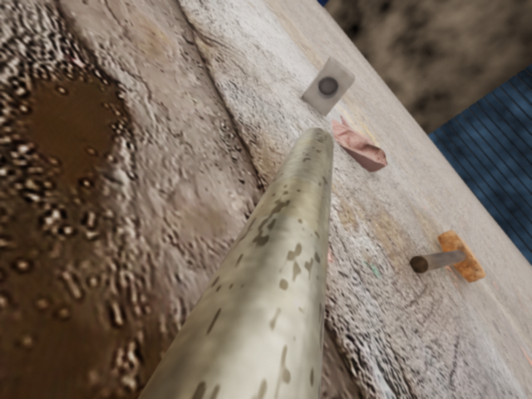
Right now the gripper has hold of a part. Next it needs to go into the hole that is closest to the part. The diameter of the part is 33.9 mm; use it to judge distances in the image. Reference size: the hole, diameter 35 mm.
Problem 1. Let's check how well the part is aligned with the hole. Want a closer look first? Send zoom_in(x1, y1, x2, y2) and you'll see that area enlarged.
zoom_in(210, 50, 400, 240)
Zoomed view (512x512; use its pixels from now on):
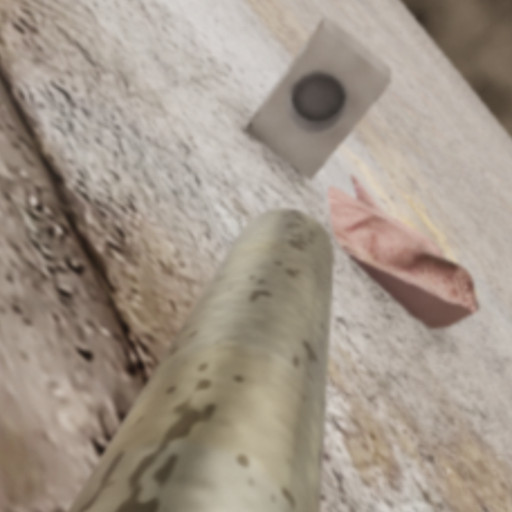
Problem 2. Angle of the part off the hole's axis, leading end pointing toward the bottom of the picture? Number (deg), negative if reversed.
9
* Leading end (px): (282, 259)
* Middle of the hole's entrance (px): (316, 103)
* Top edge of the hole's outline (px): (320, 72)
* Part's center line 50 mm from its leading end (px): (269, 300)
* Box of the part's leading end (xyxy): [231, 208, 334, 308]
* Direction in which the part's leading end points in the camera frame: [0.23, -0.40, 0.89]
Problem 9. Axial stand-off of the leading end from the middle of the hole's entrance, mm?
Hard to tell from nearly end-on: about 248 to 301 mm. A side view would help.
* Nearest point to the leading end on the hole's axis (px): (281, 261)
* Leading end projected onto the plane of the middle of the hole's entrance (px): (316, 102)
